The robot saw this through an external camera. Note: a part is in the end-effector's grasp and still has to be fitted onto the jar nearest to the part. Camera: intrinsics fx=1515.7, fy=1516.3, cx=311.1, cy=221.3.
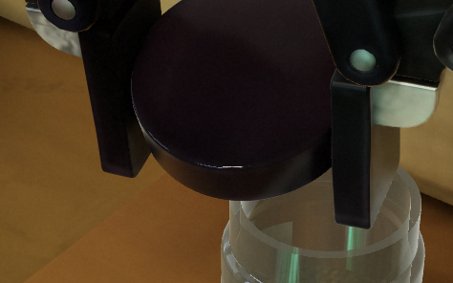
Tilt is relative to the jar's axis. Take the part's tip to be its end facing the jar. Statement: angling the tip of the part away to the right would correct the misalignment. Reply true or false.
false
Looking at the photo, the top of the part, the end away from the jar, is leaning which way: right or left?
left
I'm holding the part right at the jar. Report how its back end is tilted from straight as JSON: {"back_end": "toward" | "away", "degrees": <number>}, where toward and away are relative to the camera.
{"back_end": "toward", "degrees": 23}
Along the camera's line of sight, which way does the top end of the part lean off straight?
Toward the camera
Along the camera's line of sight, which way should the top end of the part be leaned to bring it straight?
Away from the camera
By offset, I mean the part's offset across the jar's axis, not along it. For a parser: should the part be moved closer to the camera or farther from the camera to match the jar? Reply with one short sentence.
It should be moved closer to the camera.
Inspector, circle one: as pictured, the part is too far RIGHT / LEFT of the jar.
Left
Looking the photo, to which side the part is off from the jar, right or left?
Left
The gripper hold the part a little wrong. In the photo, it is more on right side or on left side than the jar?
Left side
